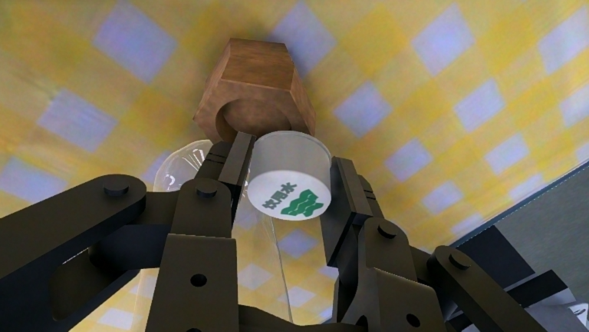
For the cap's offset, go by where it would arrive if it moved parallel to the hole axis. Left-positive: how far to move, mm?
17 mm
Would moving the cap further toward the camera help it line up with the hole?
No
